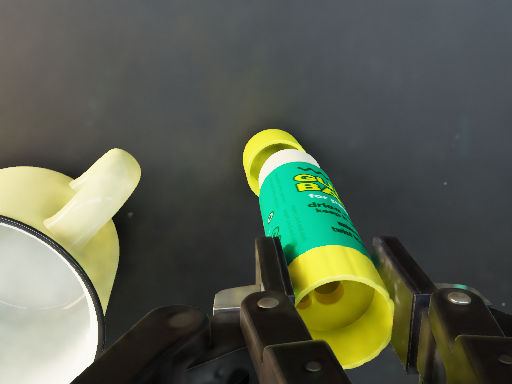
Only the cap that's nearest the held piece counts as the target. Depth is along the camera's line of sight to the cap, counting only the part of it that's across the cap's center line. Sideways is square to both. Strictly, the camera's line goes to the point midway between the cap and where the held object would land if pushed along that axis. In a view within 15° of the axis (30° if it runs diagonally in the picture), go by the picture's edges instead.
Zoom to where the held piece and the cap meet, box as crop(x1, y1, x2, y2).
crop(210, 90, 400, 280)
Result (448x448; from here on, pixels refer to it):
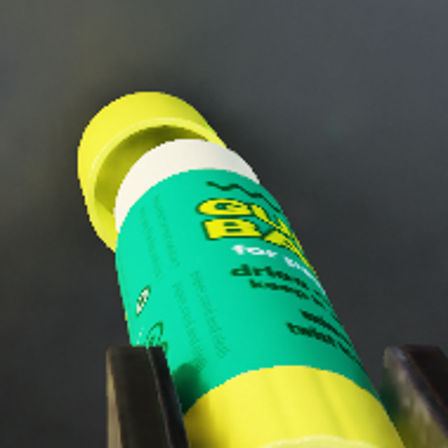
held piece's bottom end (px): (186, 201)
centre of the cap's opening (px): (163, 193)
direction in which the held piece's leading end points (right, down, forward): [-0.07, -0.38, 0.92]
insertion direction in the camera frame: [-0.09, -0.29, 0.95]
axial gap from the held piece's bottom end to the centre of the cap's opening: 18.2 mm
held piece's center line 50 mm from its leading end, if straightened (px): (234, 291)
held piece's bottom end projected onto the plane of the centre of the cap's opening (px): (172, 177)
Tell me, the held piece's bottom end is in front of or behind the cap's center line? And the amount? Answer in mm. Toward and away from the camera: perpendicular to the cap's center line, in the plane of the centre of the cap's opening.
in front, 2.2 mm
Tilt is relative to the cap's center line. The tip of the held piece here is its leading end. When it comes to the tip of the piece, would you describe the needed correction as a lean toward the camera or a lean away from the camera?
Away
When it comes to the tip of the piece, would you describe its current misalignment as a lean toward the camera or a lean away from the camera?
Toward
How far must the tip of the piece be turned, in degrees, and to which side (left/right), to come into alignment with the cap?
3 degrees, left
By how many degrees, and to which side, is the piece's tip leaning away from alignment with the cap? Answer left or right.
3 degrees, right
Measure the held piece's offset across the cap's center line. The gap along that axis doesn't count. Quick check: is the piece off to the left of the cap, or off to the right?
It's off to the right.
